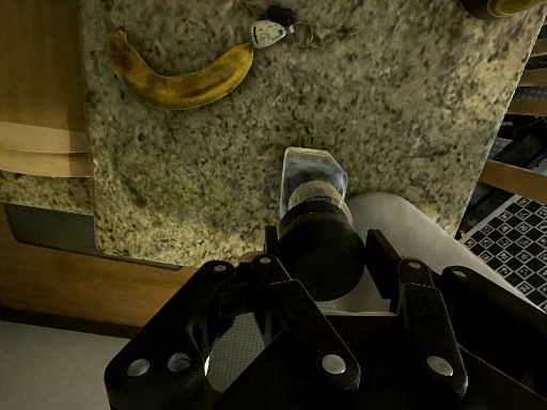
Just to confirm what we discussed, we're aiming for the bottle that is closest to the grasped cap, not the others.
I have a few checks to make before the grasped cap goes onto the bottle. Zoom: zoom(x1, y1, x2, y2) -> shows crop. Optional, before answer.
zoom(260, 180, 380, 300)
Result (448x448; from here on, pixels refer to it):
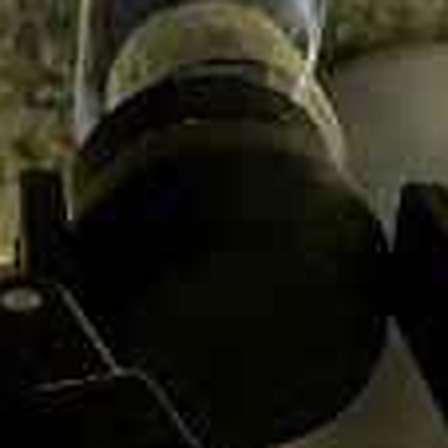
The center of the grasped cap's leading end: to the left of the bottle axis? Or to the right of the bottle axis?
Left
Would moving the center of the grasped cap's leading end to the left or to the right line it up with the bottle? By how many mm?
Right, 5.4 mm
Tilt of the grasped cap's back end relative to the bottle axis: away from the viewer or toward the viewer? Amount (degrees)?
Away, 9.6°
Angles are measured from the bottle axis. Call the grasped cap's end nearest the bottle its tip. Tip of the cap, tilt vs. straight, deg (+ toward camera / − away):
9.6°
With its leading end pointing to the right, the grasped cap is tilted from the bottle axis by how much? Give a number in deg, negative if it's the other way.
0.0
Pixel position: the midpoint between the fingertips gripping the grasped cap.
(222, 220)
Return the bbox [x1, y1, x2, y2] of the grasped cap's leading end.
[70, 73, 332, 292]
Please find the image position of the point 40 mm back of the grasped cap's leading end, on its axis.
(236, 344)
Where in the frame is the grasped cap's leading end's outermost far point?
(226, 288)
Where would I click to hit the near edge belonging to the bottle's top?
(201, 66)
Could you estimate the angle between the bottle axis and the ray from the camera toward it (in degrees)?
25.4°
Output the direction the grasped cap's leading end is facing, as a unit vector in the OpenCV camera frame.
[-0.01, -0.49, 0.87]
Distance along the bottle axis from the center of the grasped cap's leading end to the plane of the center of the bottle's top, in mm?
5.4 mm
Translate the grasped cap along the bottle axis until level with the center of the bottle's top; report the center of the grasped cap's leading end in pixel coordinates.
(198, 177)
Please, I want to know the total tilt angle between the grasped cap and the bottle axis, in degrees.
9.6°
